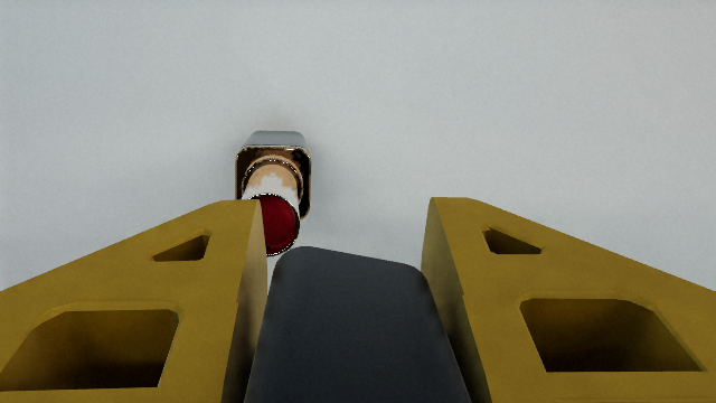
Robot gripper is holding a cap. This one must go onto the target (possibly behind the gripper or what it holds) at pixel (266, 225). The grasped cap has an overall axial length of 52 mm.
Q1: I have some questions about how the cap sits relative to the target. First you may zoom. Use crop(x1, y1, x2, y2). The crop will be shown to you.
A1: crop(220, 103, 520, 403)
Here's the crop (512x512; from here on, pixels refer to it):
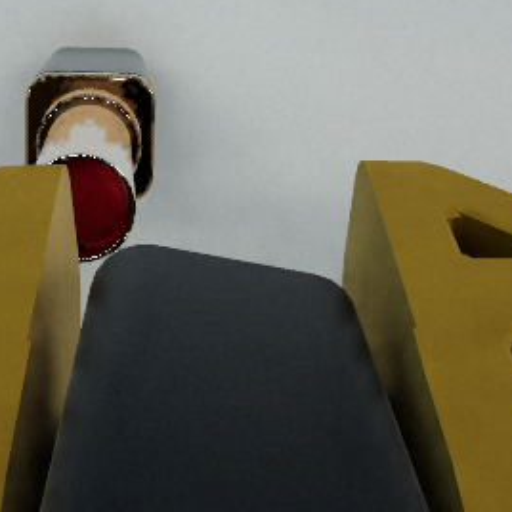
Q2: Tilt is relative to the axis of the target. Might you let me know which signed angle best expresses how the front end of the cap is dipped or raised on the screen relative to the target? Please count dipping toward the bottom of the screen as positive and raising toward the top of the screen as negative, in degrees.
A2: -6°
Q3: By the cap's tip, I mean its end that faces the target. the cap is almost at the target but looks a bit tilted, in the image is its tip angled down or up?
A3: its tip is angled up.
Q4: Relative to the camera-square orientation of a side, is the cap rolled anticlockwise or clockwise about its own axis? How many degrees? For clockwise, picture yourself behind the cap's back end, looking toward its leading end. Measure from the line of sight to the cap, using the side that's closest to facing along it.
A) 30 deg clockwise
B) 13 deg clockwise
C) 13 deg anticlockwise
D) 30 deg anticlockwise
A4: B
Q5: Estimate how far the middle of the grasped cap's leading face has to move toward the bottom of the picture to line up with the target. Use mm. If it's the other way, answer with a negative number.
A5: -3.4
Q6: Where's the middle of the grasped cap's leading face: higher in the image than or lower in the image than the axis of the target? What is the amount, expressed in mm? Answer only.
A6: 3.4 mm lower
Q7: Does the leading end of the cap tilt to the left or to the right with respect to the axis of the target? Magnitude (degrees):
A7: 4 deg right
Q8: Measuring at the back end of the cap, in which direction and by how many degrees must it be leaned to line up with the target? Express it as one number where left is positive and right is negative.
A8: -4°
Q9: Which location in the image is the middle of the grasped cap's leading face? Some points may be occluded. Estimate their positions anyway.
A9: (208, 382)
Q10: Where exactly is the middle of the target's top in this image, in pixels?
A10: (79, 208)
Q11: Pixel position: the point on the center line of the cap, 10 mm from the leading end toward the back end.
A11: (212, 478)
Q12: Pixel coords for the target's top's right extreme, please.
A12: (136, 207)
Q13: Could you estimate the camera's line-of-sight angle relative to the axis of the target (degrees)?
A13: 12
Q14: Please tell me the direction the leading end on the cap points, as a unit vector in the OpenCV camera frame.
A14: [-0.04, -0.27, 0.96]
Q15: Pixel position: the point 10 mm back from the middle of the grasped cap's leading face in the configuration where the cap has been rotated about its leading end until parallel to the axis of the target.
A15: (225, 458)
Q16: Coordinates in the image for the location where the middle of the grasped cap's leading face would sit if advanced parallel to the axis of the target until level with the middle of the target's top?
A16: (178, 247)
